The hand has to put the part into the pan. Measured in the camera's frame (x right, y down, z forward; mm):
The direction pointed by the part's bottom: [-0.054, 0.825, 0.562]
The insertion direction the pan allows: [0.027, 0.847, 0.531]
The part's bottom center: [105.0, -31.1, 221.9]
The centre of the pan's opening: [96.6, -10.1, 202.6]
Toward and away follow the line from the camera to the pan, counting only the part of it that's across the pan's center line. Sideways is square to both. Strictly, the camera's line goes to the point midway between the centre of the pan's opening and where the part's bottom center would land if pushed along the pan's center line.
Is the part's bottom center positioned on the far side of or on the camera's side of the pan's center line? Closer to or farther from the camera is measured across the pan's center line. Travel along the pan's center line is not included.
Far side

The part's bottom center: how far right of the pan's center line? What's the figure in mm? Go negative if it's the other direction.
-5.0

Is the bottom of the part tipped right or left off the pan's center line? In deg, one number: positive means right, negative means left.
-5
